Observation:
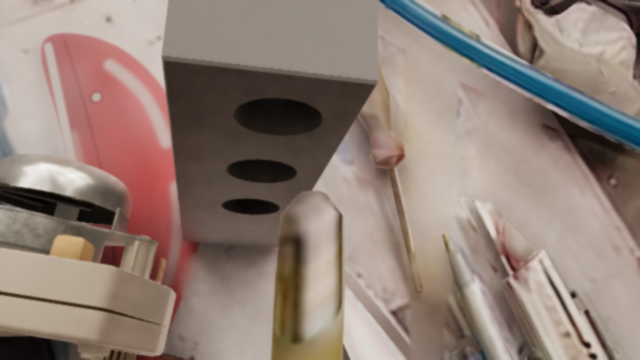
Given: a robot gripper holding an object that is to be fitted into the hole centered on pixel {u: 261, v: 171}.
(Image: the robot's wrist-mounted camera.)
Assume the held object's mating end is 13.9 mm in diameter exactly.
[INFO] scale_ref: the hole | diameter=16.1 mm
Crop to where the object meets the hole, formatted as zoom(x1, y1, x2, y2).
zoom(200, 40, 520, 360)
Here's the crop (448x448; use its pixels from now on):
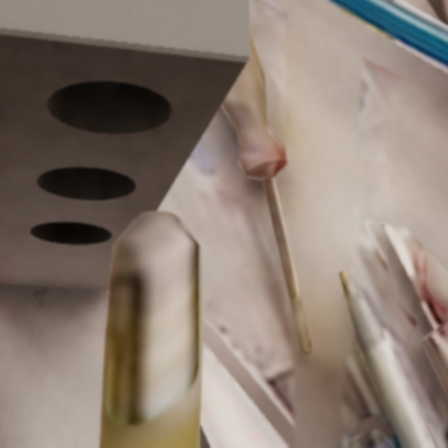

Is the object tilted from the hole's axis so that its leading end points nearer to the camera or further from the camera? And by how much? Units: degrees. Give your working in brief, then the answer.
If it were straight, the object would be seen about 73° from end-on
It's seen about 74° from end-on
Its rear end leans 74 - 73 = 1° further from the camera, so its leading end points nearer to the camera
Answer: nearer, 1 deg

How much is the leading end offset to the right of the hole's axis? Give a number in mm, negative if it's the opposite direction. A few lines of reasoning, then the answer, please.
Leading end at [158, 216], hole at [86, 184]
Gap along the axis ≈ 6.7 mm
Pushed straight in, it lands at [159, 175]
Its miss has a component of 72.7 px to the right
Scale that way ≈ 6.22 px/mm
Offset = 72.7 / 6.22 = 11.7 mm
Answer: 11.7

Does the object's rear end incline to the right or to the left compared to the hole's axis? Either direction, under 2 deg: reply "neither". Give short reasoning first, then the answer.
Leading end at [158, 216]
30 mm back along its center line: [151, 415]
If it were straight, that would be at [153, 415]
The difference has a component of 1.9 px to the left
At about 6.93 px/mm, that's 1.9 / 6.93 = 0.3 mm
Its rear end leans asin(0.3 / 30) = 1° that way, so its leading end points to the right
Answer: neither

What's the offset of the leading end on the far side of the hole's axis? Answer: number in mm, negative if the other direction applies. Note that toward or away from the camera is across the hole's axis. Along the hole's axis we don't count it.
-5.8

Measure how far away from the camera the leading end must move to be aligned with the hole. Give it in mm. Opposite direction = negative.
5.8
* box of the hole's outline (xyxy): [36, 167, 136, 200]
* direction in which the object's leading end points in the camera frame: [0.03, -0.95, 0.30]
